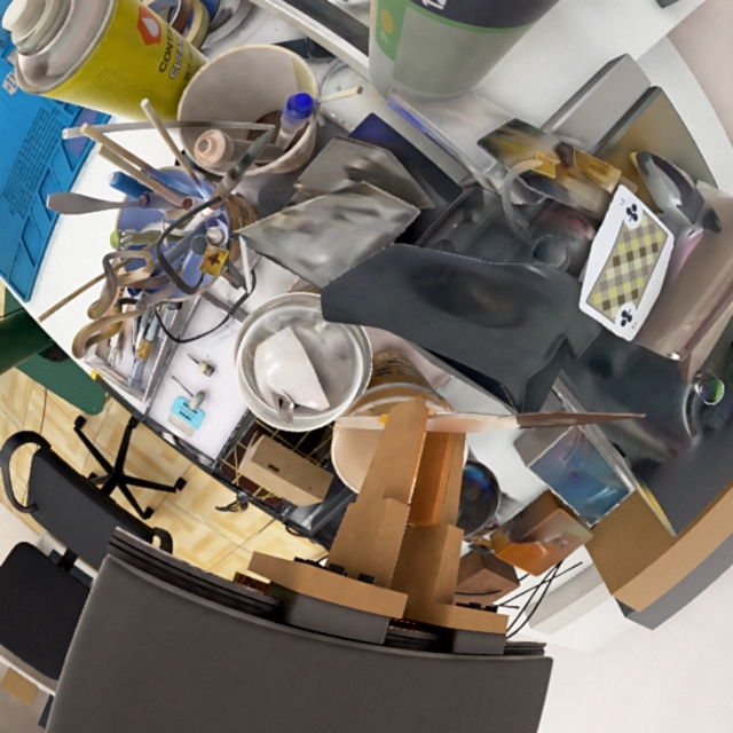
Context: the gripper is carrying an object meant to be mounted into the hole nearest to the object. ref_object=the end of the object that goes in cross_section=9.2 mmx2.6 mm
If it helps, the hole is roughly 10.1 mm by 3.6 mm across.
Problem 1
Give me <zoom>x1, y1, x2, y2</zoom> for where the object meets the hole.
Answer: <zoom>230, 350, 400, 520</zoom>
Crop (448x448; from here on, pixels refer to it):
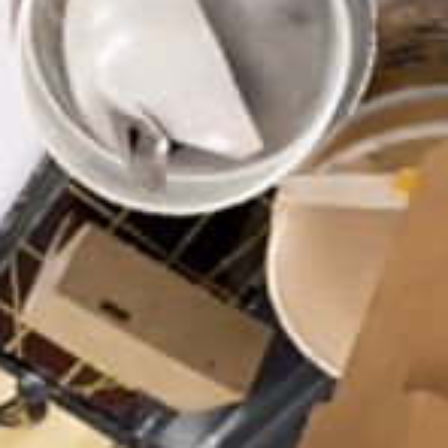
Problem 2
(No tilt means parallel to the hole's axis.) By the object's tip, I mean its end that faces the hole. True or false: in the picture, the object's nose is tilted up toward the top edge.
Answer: True
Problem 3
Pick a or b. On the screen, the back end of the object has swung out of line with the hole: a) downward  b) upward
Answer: a
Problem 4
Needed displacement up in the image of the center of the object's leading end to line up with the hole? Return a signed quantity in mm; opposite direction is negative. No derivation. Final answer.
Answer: -1.5
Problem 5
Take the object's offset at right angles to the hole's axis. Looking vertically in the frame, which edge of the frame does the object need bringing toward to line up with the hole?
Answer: The bottom edge
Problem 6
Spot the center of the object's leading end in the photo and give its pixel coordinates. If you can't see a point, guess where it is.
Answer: [286, 188]
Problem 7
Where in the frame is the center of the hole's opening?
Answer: [115, 311]
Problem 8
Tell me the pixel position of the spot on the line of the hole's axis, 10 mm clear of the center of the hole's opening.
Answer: [125, 305]
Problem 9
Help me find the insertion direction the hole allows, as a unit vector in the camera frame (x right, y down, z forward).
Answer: [-0.51, 0.42, 0.75]
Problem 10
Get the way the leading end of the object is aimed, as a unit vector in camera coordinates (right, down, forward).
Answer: [-0.45, 0.13, 0.89]
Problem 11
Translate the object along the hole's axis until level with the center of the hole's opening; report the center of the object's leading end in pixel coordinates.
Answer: [111, 305]
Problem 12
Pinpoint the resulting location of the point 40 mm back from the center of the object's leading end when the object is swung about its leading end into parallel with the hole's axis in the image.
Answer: [394, 115]
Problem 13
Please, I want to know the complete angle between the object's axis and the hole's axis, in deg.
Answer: 19°
